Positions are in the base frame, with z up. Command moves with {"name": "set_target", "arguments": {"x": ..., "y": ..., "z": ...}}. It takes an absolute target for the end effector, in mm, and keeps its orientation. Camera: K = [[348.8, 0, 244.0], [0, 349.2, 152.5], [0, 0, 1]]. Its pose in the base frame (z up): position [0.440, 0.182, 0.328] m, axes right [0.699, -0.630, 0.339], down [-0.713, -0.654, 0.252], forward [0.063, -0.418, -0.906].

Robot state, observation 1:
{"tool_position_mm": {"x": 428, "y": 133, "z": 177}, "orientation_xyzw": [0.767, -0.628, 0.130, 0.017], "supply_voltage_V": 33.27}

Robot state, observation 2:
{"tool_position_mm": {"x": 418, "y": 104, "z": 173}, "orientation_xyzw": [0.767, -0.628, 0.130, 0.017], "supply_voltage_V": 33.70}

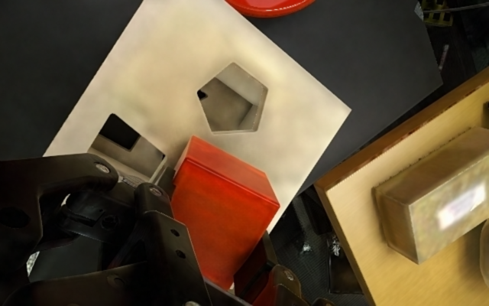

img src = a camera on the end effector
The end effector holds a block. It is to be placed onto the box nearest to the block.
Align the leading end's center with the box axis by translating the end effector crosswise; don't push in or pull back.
{"name": "set_target", "arguments": {"x": 434, "y": 118, "z": 173}}
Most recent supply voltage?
33.70 V
